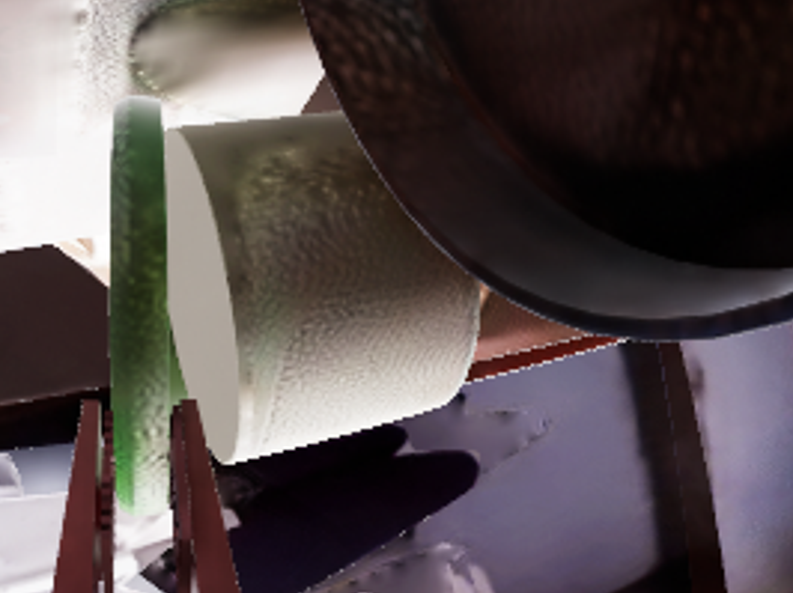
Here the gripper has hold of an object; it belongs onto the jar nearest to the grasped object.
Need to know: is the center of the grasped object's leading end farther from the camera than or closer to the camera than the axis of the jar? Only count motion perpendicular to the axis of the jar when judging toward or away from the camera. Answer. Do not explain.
closer
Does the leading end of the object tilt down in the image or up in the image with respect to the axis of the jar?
down
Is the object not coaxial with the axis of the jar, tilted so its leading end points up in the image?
no
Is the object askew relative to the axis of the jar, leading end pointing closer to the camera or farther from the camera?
closer
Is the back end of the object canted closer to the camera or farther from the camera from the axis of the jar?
farther
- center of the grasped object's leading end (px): (161, 305)
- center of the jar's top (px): (191, 296)
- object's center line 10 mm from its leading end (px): (126, 306)
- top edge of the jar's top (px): (163, 130)
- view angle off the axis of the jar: 80°
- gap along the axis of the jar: 14.4 mm
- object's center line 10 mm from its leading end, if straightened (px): (127, 311)
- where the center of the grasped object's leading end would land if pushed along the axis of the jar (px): (209, 297)
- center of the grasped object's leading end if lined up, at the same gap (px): (148, 303)
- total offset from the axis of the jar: 29.6 mm
